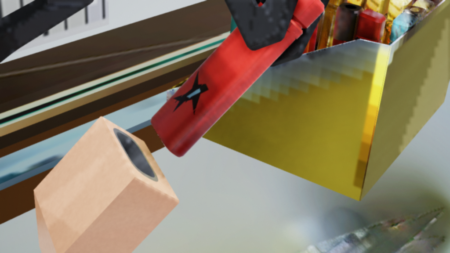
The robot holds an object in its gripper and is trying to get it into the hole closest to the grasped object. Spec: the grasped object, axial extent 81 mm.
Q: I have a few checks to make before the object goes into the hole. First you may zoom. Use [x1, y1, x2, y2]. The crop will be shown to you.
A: [40, 13, 280, 253]
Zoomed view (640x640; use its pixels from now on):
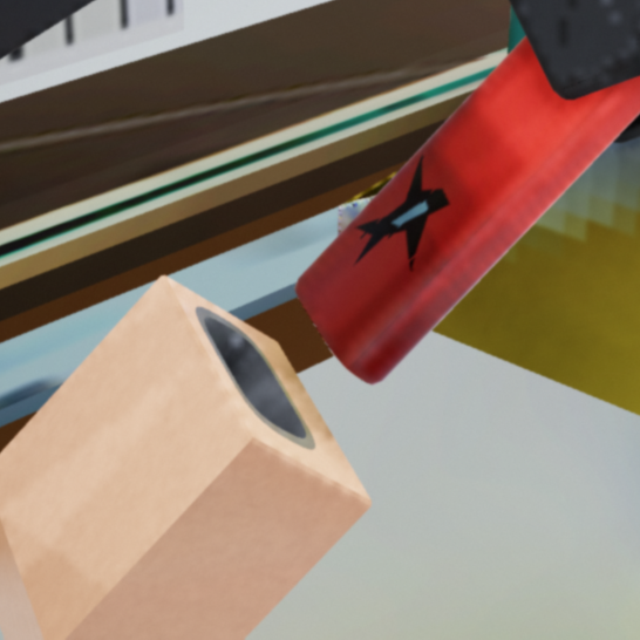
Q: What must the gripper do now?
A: Shift the object 4.4 mm left and 6.1 mm closer to the camera. Then guide it straight in.
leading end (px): (331, 337)
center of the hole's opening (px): (254, 376)
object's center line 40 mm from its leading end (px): (517, 141)
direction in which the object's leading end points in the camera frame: [-0.68, 0.71, 0.16]
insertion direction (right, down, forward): [-0.68, 0.72, 0.16]
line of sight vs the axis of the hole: 74 degrees
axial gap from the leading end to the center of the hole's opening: 10.5 mm
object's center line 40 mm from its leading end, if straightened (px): (516, 139)
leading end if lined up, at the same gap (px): (302, 324)
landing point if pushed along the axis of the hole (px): (284, 388)
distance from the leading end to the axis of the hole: 7.5 mm
